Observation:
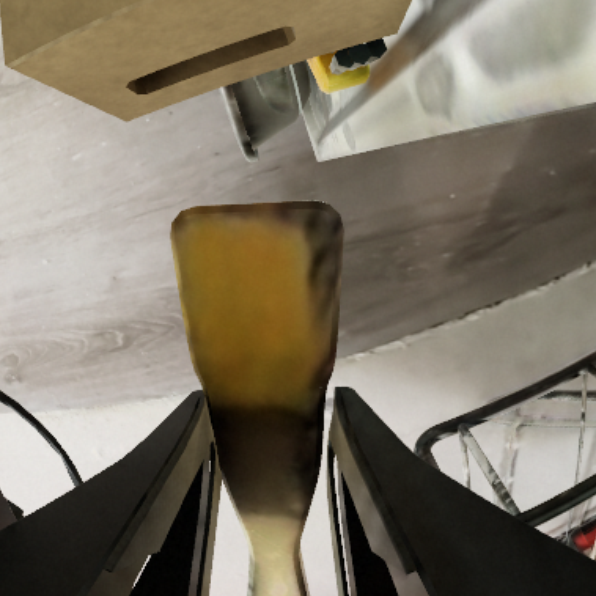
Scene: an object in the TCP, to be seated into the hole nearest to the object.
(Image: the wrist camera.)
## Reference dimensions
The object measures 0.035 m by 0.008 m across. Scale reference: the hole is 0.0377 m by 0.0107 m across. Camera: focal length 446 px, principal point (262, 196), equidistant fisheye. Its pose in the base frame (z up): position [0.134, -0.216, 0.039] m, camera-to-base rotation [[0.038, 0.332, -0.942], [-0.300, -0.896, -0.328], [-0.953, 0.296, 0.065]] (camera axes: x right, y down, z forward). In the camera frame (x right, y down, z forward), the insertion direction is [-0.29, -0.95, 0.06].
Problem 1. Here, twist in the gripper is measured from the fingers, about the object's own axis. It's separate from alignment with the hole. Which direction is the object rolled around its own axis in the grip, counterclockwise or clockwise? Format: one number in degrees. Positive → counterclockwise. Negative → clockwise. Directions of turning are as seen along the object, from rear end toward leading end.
5
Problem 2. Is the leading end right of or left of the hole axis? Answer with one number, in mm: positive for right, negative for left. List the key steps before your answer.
Leading end at (253, 202), hole at (211, 61)
Gap along the axis ≈ 31.6 mm
Pushed straight in, it lands at (211, 61)
Its miss has a component of 0.2 px right
Scale that way ≈ 4.68 px/mm
Offset = 0.2 / 4.68 = 0.0 mm
Answer: 0.0
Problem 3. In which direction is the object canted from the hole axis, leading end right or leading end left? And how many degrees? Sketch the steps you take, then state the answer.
Leading end at (253, 202)
50 mm back along its center line: (269, 426)
If it were straight, that would be at (322, 424)
The difference has a component of 52.3 px left
At about 4.56 px/mm, that's 52.3 / 4.56 = 11.5 mm
Its rear end leans asin(11.5 / 50) = 13° that way, so its leading end points right
Answer: right, 13°
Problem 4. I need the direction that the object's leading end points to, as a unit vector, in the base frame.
[-0.33, 0.91, -0.23]
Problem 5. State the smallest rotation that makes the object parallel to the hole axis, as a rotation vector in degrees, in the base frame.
[13, 5, 3]
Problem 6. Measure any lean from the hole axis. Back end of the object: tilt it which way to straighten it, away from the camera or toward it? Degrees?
Toward the camera, 4°
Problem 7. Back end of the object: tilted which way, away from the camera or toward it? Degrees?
Away from the camera, 4°
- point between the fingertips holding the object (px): (268, 413)
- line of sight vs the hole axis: 68°
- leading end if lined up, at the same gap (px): (253, 202)
